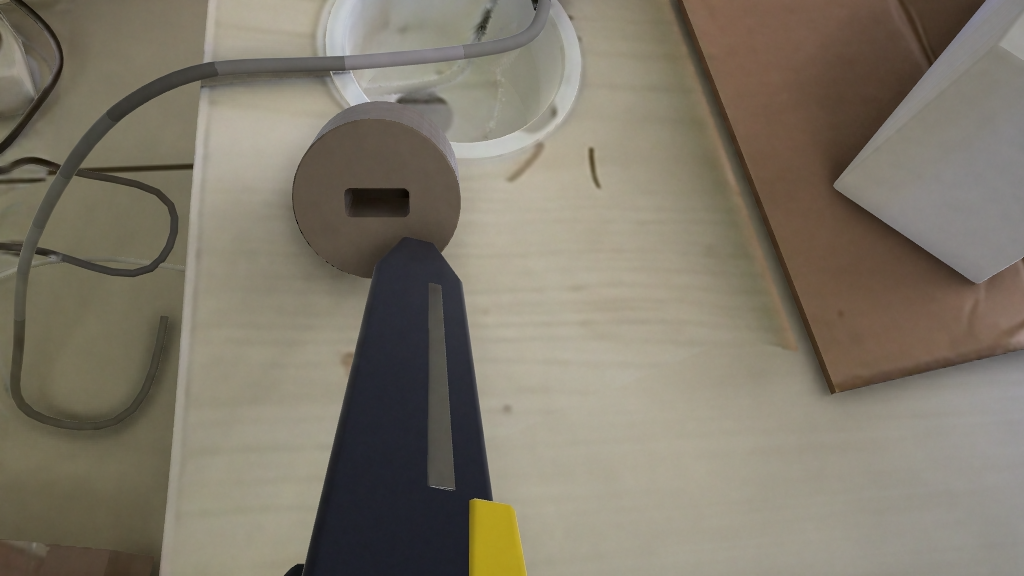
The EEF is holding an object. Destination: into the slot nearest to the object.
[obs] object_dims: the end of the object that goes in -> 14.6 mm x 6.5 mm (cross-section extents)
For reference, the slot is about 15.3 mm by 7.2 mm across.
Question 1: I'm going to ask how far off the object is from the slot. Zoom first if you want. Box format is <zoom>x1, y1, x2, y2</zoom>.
<zoom>280, 120, 520, 360</zoom>
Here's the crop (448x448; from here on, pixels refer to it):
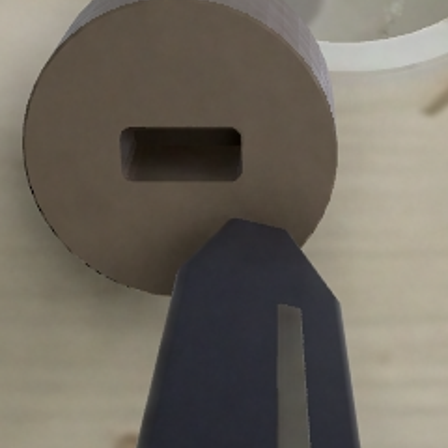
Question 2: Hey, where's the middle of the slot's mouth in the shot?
x=181, y=154
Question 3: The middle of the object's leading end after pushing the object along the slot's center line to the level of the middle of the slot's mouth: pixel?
x=258, y=220
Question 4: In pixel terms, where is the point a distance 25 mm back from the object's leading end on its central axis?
x=254, y=310
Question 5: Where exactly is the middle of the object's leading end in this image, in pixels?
x=257, y=232
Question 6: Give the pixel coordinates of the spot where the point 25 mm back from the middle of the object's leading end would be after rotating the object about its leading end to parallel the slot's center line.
x=252, y=306
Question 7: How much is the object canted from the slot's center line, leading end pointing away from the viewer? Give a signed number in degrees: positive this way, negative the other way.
-1
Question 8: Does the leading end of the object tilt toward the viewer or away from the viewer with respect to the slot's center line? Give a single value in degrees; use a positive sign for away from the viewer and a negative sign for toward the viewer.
-1
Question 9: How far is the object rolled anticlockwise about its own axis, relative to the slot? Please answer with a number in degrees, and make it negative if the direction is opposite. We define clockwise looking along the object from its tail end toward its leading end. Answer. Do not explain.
-15
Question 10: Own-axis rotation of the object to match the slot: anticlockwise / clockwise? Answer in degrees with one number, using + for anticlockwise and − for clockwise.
15
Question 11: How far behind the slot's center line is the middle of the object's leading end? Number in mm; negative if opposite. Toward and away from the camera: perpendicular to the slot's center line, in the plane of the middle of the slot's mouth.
7.2
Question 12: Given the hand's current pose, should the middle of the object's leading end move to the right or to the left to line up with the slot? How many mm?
11.0 mm left
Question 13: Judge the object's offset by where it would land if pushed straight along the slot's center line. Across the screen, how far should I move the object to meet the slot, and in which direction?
11.0 mm to the left
